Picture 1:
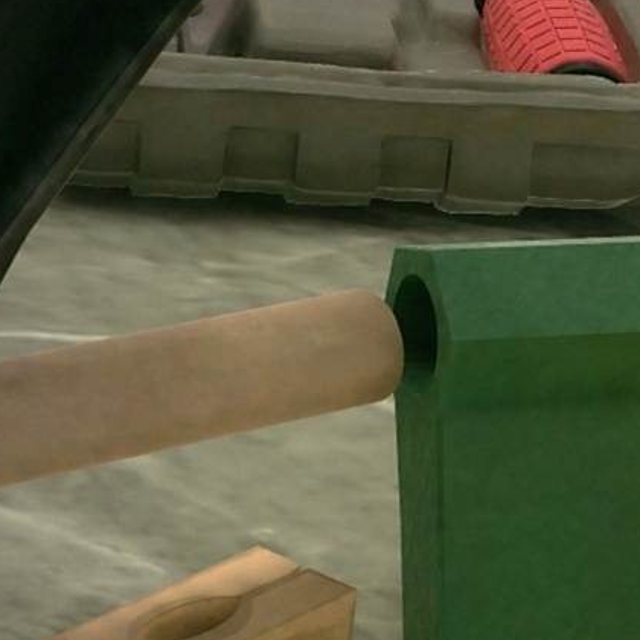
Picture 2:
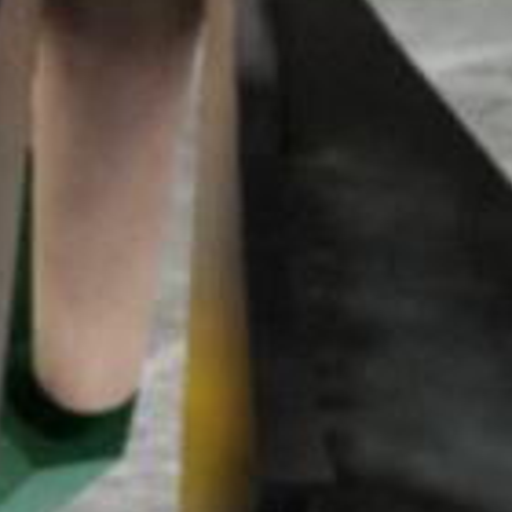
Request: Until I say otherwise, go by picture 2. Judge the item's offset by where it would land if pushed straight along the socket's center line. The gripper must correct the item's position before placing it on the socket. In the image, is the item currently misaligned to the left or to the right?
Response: To the right
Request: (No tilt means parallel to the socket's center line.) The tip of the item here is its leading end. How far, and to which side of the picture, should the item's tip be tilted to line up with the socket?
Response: 18.4° to the left
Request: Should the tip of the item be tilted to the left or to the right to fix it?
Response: The tip should be tilted to the left.
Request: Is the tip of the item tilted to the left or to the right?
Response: The tip is tilted to the right.
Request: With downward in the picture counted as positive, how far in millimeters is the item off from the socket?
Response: -2.0 mm
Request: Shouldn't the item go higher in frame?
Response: No
